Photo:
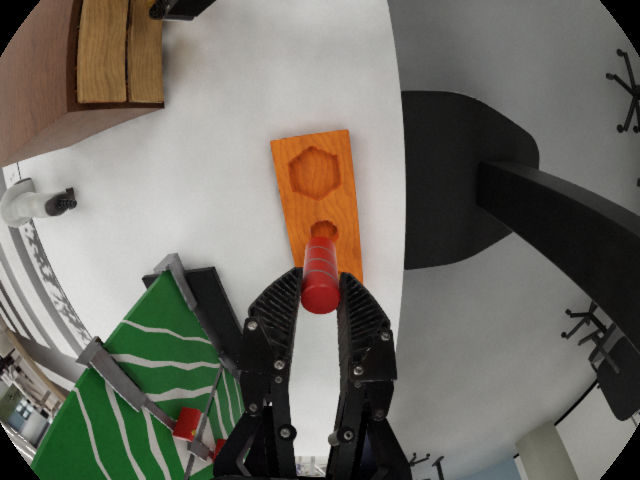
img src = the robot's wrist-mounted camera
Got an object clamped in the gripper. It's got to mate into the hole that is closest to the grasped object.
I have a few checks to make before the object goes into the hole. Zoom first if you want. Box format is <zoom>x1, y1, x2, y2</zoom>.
<zoom>260, 210, 400, 350</zoom>
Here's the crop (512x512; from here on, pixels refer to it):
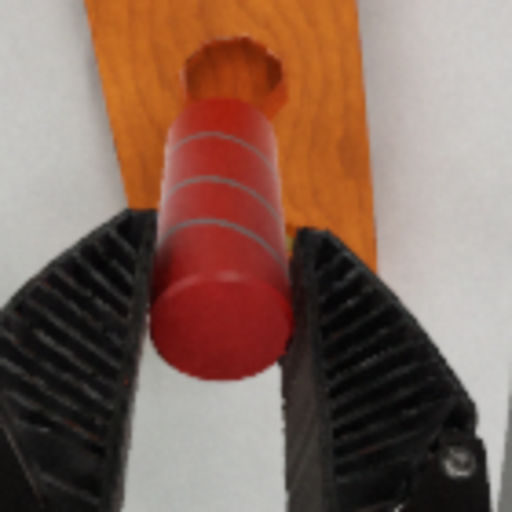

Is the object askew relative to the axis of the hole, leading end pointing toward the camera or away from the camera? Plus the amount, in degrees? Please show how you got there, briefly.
If it were straight, the object would be seen about 27° from end-on
It's seen about 29° from end-on
Its back end leans 29 - 27 = 2° away from the camera, so its leading end points toward the camera
Answer: toward, 2°

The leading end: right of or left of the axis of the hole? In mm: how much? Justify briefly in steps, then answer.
Leading end at (221, 143), hole at (233, 87)
Gap along the axis ≈ 30.6 mm
Pushed straight in, it lands at (222, 87)
Its miss has a component of 11.4 px left
Scale that way ≈ 3.99 px/mm
Offset = 11.4 / 3.99 = 2.9 mm
Answer: left, 2.9 mm

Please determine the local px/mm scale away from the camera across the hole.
3.6

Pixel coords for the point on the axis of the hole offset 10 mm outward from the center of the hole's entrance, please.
(233, 104)

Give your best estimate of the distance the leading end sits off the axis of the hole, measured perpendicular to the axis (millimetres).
2.9 mm
